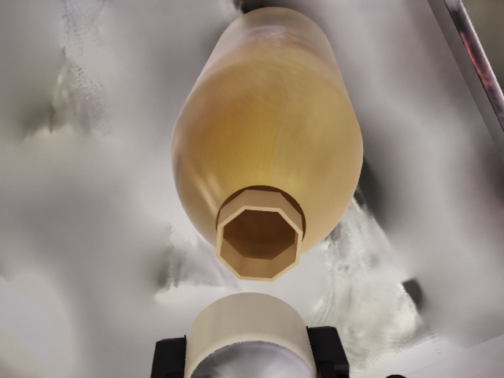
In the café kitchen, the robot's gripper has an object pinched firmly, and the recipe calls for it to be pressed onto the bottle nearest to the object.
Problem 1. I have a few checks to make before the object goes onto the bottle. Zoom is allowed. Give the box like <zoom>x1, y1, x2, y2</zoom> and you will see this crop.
<zoom>140, 118, 400, 378</zoom>
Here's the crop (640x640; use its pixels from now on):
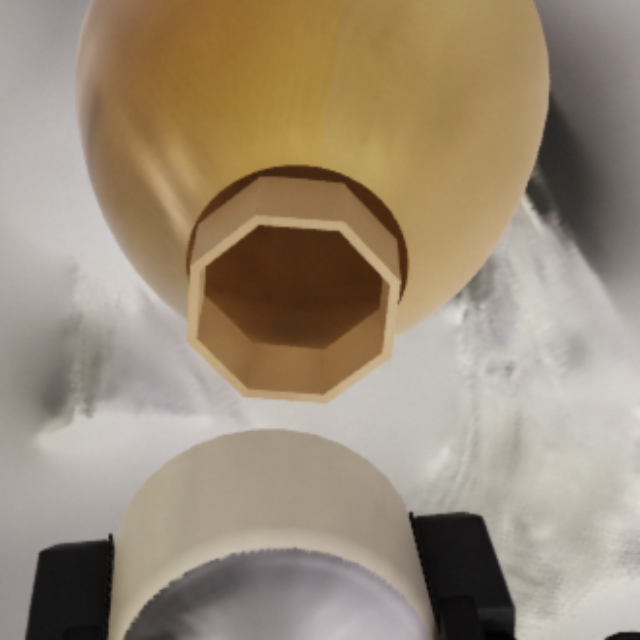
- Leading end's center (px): (265, 555)
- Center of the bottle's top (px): (292, 312)
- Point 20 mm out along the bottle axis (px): (288, 390)
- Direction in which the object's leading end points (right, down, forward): [-0.05, -0.34, 0.94]
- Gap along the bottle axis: 34 mm
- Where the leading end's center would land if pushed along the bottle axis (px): (275, 401)
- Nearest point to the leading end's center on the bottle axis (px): (284, 455)
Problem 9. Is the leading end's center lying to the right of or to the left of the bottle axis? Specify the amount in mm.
Left, 2 mm
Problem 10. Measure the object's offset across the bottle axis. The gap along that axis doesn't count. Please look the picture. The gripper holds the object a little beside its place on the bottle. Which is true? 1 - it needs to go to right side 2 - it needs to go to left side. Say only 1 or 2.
1
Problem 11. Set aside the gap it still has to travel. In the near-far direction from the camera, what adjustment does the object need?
Move it nearer the camera.
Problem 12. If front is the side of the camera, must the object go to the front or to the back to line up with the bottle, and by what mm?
To the front, 15 mm.
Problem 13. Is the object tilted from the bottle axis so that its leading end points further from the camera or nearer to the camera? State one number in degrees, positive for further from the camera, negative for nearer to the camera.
+5
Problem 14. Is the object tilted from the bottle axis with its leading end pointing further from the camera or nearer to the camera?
Further
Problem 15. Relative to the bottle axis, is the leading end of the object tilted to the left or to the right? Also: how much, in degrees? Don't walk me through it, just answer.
Left, 5 degrees
